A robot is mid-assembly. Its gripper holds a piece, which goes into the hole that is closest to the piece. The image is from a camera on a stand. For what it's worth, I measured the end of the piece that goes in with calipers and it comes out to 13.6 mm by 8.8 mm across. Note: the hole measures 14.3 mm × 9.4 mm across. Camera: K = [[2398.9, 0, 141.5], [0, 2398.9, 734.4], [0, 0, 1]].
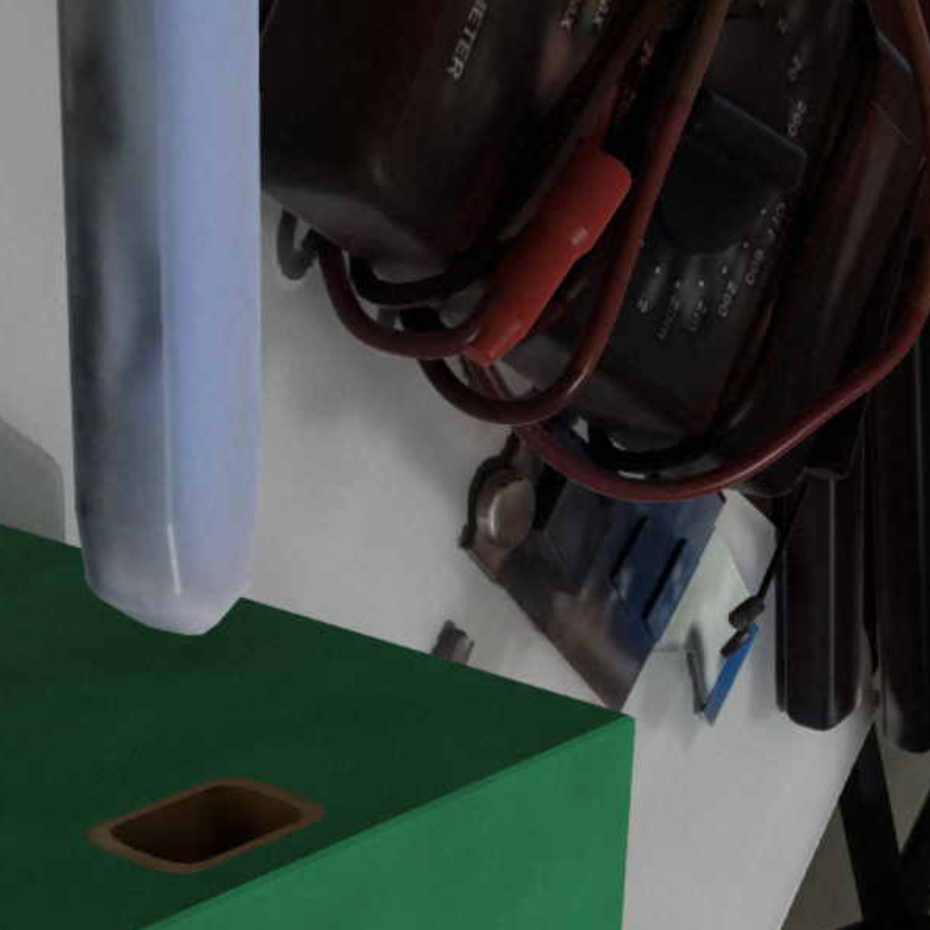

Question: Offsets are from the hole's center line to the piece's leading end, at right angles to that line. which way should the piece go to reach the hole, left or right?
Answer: right
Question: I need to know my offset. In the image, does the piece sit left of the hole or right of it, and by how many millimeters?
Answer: Left of it, 2.2 mm
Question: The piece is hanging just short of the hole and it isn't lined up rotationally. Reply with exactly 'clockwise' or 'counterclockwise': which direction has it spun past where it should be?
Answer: counterclockwise
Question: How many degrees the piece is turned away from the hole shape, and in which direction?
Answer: 9° counterclockwise
